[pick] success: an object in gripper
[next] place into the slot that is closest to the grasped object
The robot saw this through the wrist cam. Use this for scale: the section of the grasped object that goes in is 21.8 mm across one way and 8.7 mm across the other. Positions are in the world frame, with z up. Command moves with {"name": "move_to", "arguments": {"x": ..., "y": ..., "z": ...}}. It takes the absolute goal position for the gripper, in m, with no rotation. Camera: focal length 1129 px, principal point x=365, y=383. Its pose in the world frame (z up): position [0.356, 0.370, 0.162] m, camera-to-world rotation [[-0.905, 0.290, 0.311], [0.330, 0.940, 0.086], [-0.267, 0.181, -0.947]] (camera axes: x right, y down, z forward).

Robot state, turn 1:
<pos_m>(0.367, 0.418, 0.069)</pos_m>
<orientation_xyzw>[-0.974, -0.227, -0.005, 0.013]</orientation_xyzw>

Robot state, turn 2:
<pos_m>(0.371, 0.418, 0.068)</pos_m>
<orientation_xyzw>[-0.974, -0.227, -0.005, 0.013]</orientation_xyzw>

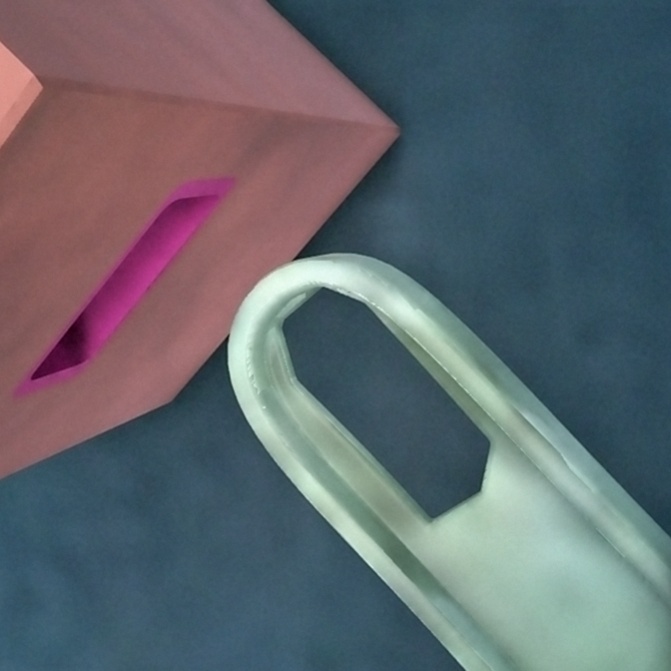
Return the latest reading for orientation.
[-0.974, -0.227, -0.005, 0.013]

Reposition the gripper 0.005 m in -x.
{"name": "move_to", "arguments": {"x": 0.366, "y": 0.418, "z": 0.068}}
